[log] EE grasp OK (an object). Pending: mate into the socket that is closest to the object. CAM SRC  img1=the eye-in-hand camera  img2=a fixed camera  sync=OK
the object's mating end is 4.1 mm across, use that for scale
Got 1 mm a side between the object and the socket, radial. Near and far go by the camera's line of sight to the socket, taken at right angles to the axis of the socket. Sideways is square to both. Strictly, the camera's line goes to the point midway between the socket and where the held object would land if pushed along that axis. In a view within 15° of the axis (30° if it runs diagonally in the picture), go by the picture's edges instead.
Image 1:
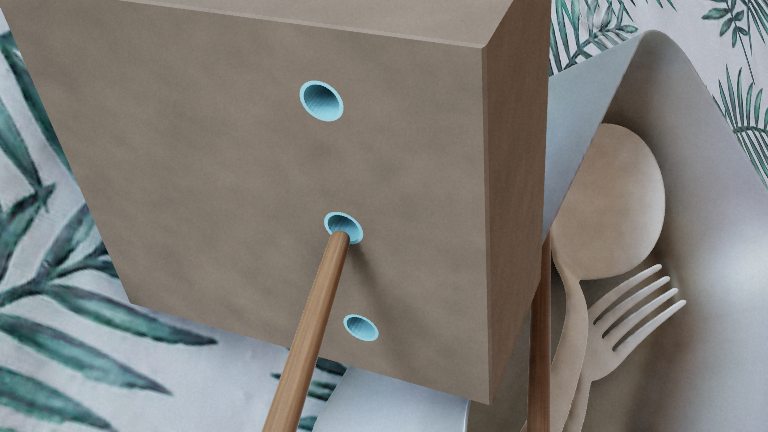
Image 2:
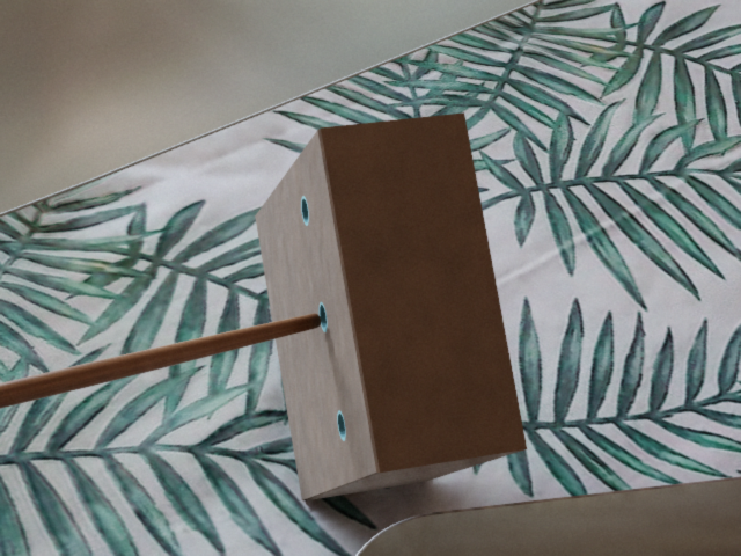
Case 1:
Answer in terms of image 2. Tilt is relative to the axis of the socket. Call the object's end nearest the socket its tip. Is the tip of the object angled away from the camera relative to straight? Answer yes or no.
yes

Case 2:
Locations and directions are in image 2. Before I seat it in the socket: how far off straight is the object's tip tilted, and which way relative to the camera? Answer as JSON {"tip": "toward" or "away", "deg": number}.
{"tip": "away", "deg": 11}

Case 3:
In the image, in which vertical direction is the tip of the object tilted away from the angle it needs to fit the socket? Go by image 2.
Up

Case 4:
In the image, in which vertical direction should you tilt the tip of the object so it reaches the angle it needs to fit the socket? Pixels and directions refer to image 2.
Down

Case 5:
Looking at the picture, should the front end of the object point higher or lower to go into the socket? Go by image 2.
lower
